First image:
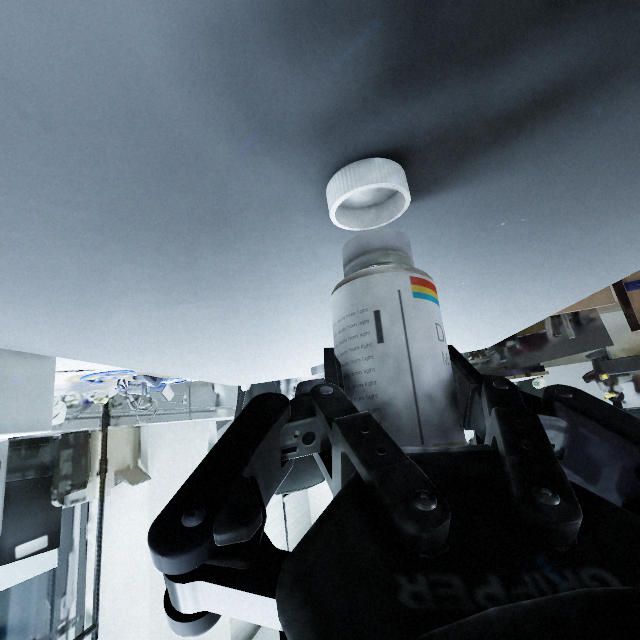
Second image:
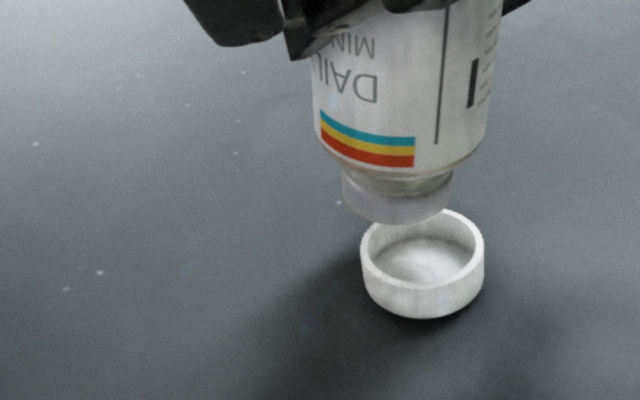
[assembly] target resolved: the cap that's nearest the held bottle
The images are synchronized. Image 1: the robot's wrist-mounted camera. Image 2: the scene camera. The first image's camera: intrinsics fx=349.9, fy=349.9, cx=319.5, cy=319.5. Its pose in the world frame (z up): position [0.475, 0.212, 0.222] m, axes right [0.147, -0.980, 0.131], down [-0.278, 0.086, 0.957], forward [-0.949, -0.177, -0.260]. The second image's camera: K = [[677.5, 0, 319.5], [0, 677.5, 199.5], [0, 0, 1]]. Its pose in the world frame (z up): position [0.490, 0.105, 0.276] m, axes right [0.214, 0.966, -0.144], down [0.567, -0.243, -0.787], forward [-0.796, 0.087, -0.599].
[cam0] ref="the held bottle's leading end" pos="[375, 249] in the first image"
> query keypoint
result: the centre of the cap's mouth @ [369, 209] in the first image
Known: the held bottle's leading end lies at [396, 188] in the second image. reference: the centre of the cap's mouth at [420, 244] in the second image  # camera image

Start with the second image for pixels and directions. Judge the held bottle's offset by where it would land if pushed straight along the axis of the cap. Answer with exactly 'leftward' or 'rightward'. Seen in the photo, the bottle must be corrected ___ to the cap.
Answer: rightward
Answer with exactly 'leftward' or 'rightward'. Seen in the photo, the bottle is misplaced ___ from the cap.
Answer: leftward
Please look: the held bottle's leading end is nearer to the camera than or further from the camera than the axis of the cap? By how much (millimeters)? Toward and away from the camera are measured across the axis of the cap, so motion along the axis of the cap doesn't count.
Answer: further, 9.7 mm
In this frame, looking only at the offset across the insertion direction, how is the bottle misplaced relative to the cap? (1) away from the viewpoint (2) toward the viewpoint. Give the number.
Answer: 1
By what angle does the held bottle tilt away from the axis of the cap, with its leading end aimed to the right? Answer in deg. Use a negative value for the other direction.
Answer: -6
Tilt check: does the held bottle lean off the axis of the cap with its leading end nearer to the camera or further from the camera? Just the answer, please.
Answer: further
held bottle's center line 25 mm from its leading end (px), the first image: [381, 293]
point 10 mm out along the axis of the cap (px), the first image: [373, 227]
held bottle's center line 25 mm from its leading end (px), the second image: [398, 124]
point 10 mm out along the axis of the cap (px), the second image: [419, 220]
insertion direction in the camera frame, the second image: [0.14, 0.79, 0.60]
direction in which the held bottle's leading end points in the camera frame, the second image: [0.04, 0.75, 0.65]
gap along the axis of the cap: 15.8 mm
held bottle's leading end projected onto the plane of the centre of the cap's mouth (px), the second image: [399, 226]
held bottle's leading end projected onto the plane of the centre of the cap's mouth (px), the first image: [370, 221]
